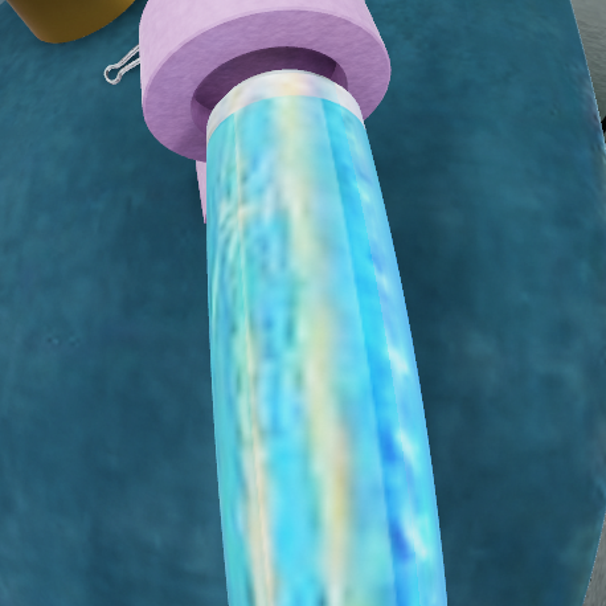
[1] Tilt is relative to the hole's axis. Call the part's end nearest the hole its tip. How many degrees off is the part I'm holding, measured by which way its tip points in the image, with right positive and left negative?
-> 5°
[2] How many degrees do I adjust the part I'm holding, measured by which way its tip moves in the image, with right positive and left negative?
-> -5°
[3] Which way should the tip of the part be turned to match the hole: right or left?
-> Left
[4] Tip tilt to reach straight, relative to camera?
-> 10° toward the camera.
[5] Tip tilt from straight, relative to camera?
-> 10° away from the camera.
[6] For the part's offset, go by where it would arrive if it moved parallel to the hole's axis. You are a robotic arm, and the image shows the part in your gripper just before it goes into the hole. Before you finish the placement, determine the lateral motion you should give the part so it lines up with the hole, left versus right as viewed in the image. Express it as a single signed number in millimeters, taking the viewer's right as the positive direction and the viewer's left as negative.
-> -3 mm
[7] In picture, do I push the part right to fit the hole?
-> No
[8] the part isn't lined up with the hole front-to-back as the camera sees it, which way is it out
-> forward, toward the camera
